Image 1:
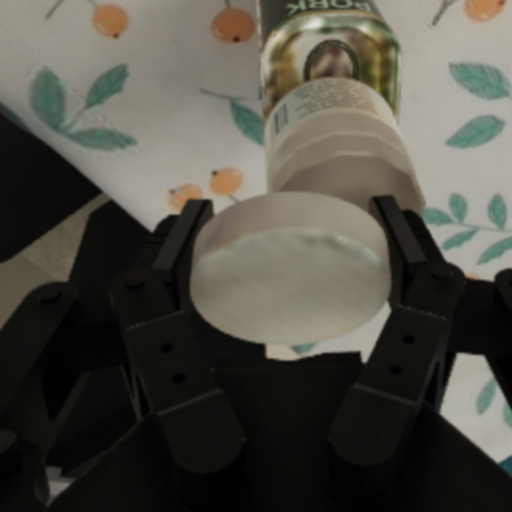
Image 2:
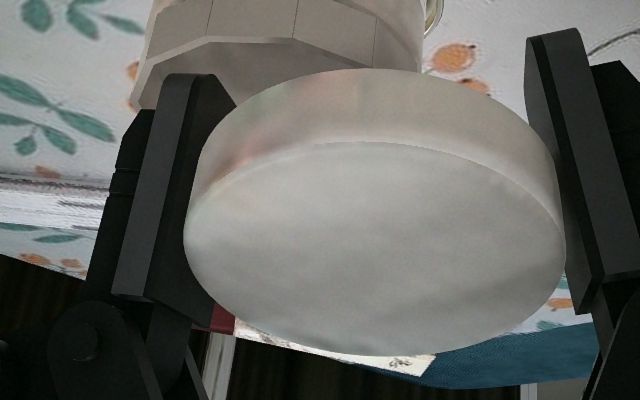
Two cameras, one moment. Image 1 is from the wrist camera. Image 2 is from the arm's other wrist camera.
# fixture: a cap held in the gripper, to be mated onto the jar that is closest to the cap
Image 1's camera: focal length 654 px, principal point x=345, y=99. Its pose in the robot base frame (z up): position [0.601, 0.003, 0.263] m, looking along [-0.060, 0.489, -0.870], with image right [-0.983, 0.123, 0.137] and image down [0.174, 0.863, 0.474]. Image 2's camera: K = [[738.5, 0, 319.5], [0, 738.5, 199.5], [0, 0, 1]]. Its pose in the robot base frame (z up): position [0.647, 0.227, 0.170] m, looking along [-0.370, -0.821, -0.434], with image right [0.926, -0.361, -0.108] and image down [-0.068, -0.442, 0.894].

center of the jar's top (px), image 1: x=348, y=216
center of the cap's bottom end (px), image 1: x=291, y=255
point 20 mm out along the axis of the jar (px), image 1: x=358, y=260
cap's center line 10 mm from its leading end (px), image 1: x=291, y=285
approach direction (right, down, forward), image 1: [-0.14, -0.47, 0.87]
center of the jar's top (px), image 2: x=273, y=126
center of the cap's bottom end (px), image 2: x=373, y=202
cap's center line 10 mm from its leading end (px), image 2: x=370, y=255
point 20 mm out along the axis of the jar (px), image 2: x=256, y=233
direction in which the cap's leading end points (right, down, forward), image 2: [0.09, -0.78, 0.62]
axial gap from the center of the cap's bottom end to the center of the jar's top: 15 mm
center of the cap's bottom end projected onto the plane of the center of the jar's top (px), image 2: x=380, y=121
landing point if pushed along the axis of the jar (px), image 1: x=288, y=222
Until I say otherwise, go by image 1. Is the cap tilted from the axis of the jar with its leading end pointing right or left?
right
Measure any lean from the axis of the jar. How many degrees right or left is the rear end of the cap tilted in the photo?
5° left.
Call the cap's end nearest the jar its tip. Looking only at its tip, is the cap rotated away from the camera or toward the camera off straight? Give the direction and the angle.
Toward the camera, 11°
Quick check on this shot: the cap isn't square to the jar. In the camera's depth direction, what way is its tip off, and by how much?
Toward the camera, 11°
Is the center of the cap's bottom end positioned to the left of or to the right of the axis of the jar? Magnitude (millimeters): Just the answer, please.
left, 18 mm
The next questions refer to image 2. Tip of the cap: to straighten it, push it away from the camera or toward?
Toward
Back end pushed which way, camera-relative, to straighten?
Away from the camera.
